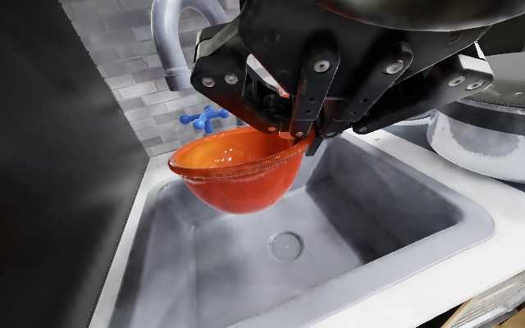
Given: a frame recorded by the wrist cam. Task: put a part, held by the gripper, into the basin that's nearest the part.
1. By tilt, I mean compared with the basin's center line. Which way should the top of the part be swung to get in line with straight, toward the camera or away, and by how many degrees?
Toward the camera, 11°
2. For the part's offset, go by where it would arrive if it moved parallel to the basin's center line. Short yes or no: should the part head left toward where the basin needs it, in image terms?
No
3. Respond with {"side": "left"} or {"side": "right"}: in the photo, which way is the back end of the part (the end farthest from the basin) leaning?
{"side": "right"}
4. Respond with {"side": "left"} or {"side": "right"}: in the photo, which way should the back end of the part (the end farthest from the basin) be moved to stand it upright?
{"side": "left"}
